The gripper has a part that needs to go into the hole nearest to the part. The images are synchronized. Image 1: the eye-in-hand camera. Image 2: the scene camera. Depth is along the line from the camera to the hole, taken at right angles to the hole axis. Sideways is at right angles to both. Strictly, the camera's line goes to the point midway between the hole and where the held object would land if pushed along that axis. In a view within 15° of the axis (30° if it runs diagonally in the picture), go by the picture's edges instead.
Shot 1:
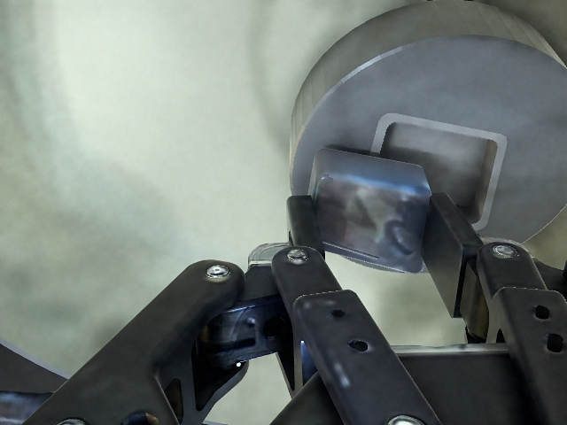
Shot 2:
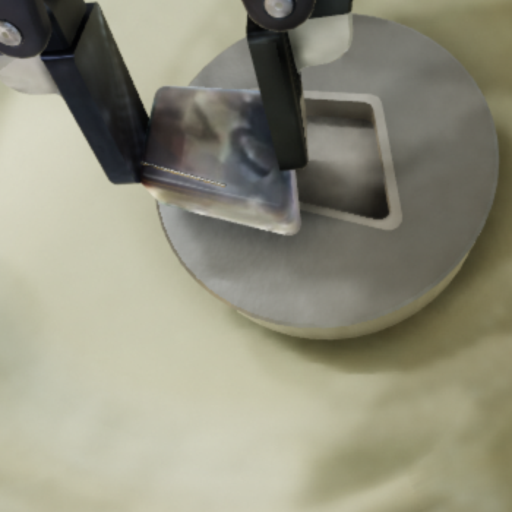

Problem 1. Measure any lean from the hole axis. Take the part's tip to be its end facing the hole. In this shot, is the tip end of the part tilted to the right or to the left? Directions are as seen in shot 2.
It's tilted to the left.
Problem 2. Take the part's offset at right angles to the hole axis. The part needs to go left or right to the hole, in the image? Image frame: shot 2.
Right
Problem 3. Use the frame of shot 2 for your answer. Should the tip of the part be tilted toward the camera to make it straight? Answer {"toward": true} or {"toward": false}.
{"toward": false}
